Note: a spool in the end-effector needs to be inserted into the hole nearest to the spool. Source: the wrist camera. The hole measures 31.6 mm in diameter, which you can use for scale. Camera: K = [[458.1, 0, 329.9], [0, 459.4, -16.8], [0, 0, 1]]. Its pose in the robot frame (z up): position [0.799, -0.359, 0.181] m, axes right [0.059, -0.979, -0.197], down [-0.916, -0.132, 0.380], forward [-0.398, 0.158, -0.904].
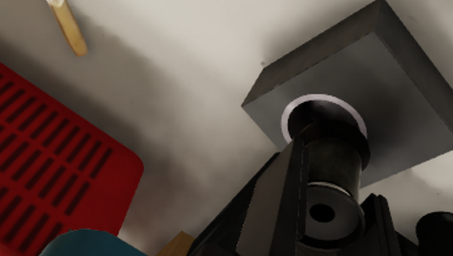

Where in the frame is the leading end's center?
(333, 149)

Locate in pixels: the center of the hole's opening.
(323, 130)

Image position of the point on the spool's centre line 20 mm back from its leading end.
(326, 188)

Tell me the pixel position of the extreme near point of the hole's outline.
(331, 101)

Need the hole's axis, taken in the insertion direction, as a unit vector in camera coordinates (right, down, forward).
[0.20, -0.38, 0.90]

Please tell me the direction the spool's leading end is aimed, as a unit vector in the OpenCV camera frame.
[0.13, -0.40, 0.91]

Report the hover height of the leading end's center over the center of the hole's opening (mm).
4.8 mm

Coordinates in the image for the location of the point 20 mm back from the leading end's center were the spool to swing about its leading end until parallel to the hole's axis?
(322, 187)

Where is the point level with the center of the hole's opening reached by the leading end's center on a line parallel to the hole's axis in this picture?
(335, 141)

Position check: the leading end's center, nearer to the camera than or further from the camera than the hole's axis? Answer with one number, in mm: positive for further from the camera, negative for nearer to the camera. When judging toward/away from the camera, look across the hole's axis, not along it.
+3.6

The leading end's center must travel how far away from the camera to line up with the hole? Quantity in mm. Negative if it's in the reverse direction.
-3.6

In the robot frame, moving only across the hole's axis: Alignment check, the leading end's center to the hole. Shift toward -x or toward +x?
+x

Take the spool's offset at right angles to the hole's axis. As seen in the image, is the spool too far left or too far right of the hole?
Too far right

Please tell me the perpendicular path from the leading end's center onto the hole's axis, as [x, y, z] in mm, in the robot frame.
[4.6, 5.5, 0.0]

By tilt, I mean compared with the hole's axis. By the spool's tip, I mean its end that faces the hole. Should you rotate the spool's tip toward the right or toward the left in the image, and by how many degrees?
Toward the right, 4°

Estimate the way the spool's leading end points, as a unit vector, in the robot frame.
[0.01, 0.07, -1.00]

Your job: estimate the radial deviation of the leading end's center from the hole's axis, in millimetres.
7.1 mm
